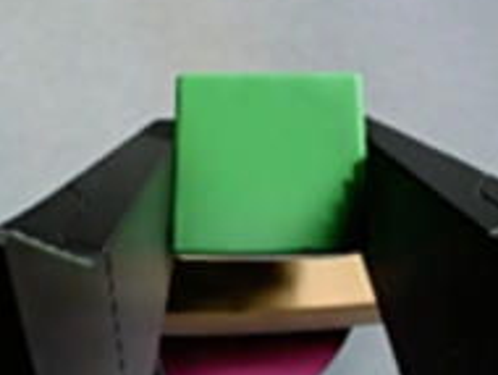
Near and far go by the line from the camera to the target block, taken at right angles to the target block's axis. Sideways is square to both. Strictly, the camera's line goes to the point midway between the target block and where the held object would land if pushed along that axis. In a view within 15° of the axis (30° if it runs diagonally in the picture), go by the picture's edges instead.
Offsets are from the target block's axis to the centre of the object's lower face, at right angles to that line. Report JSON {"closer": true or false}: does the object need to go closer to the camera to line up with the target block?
{"closer": true}

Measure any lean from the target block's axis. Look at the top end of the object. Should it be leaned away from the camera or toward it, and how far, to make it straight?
Away from the camera, 17.7 degrees

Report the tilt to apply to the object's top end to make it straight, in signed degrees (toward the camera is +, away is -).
-17.7°

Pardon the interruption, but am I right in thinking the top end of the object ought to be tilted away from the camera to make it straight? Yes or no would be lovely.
Yes

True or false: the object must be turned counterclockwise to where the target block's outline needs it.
True

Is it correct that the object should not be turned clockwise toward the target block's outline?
Yes

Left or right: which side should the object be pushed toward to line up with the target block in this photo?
right

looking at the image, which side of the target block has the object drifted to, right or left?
left
